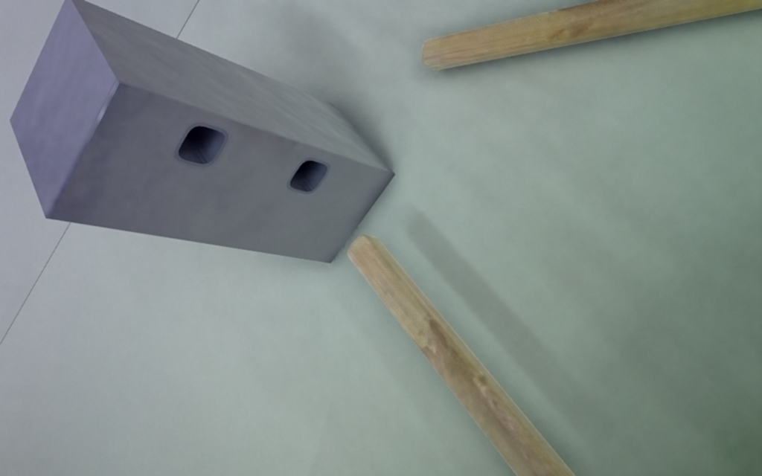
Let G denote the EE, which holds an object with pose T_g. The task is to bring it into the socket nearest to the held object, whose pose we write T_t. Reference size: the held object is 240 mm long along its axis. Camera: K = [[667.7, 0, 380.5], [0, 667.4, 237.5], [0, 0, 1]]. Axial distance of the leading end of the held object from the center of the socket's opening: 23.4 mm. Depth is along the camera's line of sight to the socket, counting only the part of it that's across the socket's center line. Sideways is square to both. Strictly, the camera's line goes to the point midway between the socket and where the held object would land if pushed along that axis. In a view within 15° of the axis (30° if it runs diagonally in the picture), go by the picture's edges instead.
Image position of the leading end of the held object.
[359, 243]
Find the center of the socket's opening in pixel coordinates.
[308, 176]
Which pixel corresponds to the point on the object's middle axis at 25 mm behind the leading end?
[416, 314]
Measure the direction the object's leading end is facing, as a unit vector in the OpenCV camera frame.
[-0.53, -0.64, 0.56]
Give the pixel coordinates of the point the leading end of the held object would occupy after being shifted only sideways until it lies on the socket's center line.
[353, 234]
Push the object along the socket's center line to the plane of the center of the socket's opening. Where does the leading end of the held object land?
[315, 186]
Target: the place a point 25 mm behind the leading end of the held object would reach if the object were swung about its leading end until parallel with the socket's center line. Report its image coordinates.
[415, 315]
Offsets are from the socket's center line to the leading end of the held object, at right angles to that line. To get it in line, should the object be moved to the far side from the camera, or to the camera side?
To the camera side, 5 mm.
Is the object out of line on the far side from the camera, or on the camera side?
On the far side from the camera, 5 mm.
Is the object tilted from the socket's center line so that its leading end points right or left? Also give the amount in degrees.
1 deg left
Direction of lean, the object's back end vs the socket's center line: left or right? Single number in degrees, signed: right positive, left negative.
1
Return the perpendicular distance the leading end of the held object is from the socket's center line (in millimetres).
5
